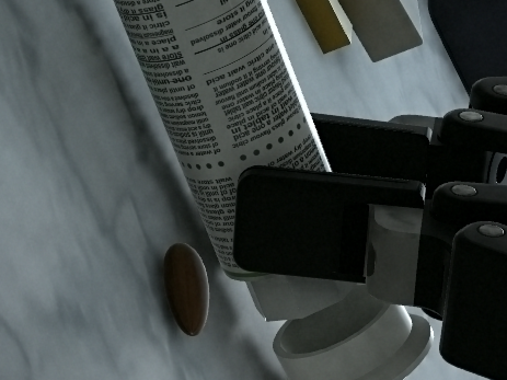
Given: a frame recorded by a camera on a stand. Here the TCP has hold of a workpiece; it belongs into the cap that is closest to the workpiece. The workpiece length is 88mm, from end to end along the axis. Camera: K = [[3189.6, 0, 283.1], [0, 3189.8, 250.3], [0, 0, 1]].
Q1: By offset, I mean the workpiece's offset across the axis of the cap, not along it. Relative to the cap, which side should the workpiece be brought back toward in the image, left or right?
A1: Right

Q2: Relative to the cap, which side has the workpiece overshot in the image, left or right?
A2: Left

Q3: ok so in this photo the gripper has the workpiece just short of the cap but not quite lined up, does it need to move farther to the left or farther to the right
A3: farther to the right

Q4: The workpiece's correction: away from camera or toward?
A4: Toward the camera.

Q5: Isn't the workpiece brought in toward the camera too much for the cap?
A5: No

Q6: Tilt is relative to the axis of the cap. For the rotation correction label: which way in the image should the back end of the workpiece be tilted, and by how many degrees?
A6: Left, 6°

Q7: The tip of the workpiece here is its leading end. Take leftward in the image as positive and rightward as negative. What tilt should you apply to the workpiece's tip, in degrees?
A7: -6°
